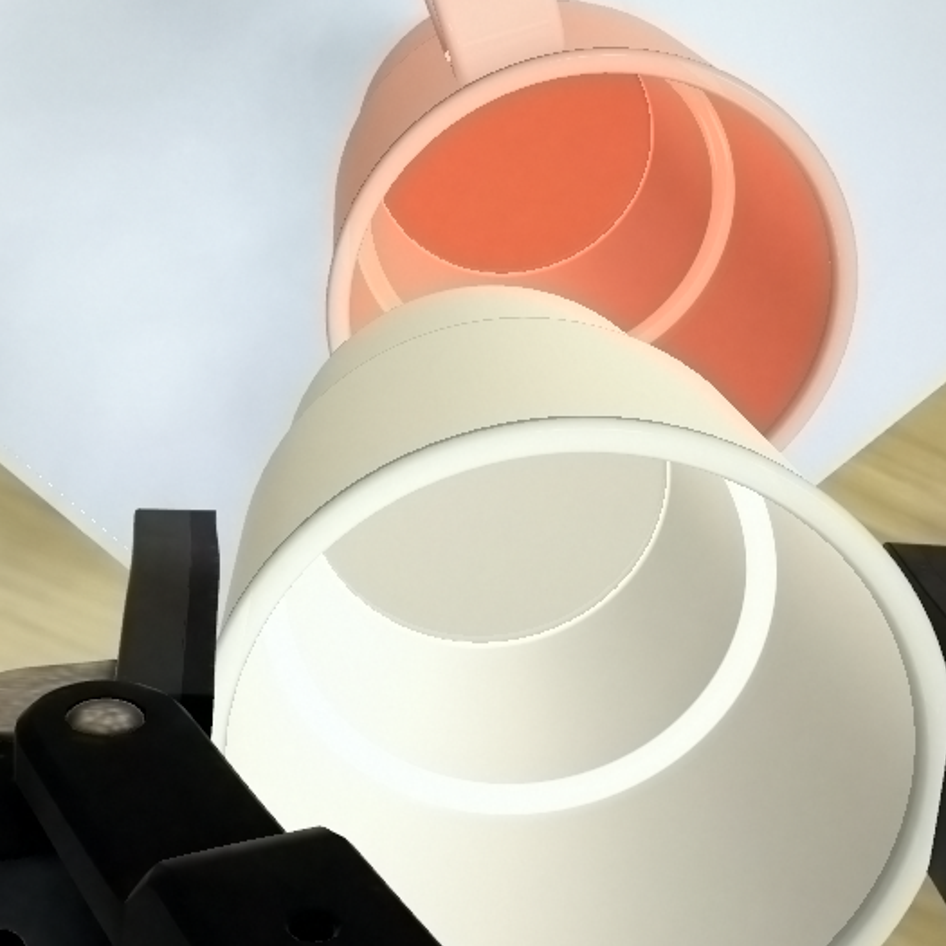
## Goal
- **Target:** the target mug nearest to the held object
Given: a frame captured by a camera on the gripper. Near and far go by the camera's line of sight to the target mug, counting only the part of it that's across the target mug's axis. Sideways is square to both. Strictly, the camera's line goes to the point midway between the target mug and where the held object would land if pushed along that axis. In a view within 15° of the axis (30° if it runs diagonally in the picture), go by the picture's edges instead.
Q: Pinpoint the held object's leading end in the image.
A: (482, 472)
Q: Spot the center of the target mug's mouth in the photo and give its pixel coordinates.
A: (591, 310)
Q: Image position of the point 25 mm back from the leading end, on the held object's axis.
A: (508, 564)
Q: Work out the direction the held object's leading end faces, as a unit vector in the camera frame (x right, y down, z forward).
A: [0.03, -0.29, 0.96]
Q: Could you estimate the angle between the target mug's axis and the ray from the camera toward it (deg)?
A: 26
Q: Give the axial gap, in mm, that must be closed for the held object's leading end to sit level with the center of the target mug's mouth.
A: 7.5 mm
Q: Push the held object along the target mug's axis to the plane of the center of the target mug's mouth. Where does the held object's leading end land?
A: (474, 443)
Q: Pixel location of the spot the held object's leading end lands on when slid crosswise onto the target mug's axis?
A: (604, 336)
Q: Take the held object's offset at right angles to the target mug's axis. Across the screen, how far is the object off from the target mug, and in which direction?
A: 18.5 mm to the left
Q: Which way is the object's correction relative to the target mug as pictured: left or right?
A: Right
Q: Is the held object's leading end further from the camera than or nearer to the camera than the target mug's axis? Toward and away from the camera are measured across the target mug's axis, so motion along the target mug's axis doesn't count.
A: Further
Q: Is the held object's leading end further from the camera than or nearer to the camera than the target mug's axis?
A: Further
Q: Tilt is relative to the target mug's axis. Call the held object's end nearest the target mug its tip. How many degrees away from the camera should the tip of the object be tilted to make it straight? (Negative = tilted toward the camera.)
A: -6°
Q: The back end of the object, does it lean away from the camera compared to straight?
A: No
